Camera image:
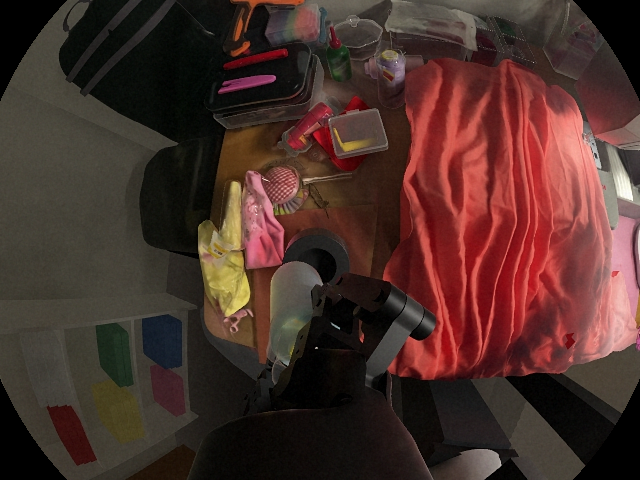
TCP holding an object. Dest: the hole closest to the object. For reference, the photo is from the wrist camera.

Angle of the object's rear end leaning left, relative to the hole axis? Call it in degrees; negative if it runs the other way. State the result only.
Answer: -8

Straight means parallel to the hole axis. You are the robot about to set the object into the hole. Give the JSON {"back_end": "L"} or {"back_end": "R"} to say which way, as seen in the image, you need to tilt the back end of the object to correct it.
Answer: {"back_end": "L"}

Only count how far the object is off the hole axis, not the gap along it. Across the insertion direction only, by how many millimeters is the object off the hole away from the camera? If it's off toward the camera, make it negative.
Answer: -14.0 mm

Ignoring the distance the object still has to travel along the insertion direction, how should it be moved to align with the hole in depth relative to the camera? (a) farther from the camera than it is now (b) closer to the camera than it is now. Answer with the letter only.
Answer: a

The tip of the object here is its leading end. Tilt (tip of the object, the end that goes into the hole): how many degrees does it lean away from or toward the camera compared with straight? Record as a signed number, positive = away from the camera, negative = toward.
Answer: 5°

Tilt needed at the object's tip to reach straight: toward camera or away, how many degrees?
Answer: Toward, 5°
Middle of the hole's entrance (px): [316, 267]
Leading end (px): [295, 283]
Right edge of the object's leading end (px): [319, 284]
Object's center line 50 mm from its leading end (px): [300, 305]
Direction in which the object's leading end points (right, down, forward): [-0.17, -0.21, 0.96]
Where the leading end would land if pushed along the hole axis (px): [300, 257]
